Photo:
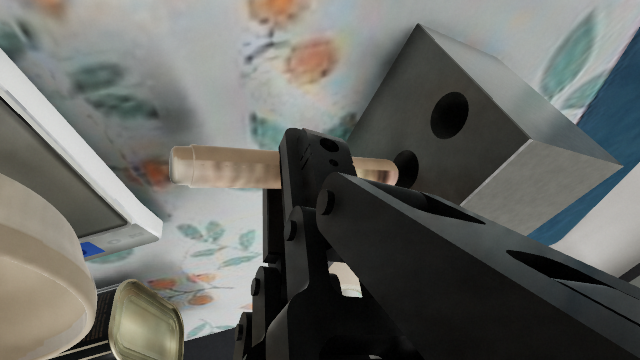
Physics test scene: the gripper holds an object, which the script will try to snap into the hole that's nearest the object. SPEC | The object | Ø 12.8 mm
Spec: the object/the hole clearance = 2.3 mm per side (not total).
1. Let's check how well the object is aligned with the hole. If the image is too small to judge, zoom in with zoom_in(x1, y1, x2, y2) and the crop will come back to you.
zoom_in(350, 130, 470, 250)
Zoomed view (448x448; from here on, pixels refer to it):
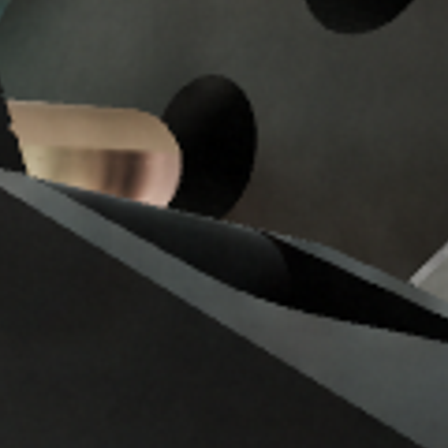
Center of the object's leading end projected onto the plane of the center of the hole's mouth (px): x=176, y=171
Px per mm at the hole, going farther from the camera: 5.9
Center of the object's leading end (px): x=157, y=168
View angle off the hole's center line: 50°
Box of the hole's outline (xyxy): [151, 74, 256, 227]
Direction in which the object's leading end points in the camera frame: [0.85, 0.03, 0.53]
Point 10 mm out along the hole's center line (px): x=129, y=139
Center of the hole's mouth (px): x=201, y=151

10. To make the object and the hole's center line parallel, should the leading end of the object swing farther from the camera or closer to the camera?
Closer

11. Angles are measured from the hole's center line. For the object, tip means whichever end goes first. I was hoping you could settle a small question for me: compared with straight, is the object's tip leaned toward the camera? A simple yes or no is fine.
No
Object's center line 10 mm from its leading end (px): x=90, y=164
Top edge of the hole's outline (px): x=215, y=74

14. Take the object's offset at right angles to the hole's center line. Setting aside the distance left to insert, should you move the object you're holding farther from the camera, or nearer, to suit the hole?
Nearer
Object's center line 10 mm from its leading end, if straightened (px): x=85, y=156
